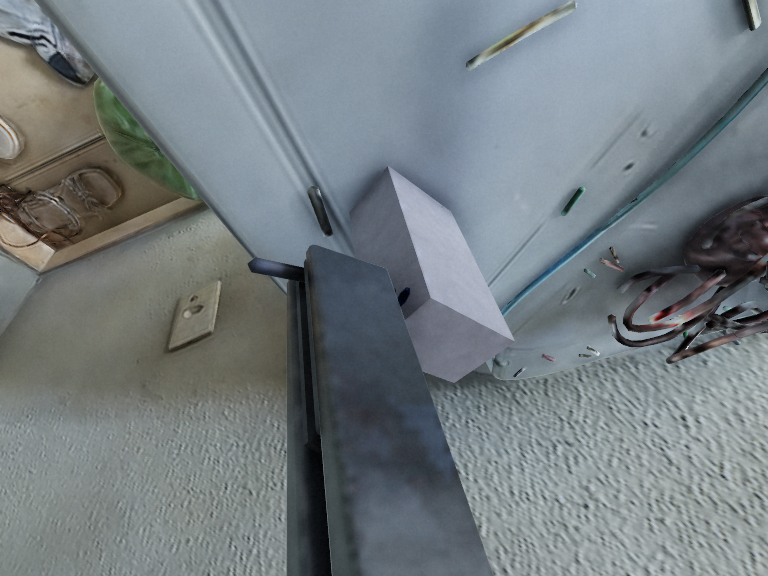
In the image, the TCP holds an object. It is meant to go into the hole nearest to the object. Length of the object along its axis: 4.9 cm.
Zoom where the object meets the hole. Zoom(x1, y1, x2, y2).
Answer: zoom(340, 230, 440, 330)
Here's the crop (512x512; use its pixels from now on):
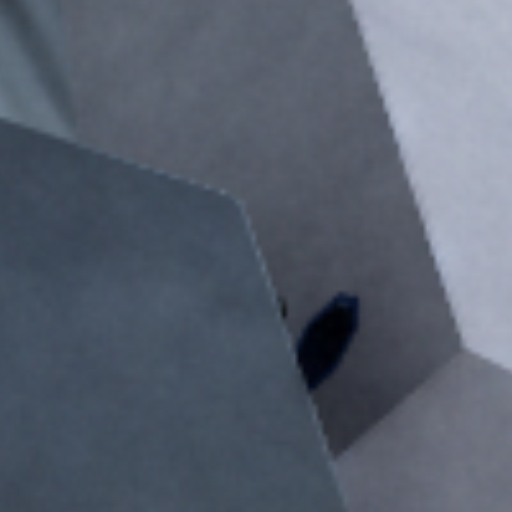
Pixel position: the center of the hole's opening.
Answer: (323, 343)
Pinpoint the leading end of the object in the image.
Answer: (286, 329)
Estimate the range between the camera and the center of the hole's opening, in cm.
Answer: 12.1 cm
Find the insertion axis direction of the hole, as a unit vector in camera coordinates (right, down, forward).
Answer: [0.76, 0.38, 0.53]
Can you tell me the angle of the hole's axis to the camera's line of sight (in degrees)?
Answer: 54.6°
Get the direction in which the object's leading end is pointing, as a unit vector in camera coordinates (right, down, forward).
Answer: [0.80, 0.17, 0.58]
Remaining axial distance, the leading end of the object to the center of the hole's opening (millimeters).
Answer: 1.3 mm
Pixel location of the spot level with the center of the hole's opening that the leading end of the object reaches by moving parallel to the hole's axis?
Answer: (301, 336)
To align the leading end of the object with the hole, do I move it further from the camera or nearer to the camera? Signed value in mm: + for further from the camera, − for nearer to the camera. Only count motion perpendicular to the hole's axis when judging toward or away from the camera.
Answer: -2.6
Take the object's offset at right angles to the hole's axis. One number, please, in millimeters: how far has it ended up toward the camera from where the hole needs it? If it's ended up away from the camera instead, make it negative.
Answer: -2.6 mm
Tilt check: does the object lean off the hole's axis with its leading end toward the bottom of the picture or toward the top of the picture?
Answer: up
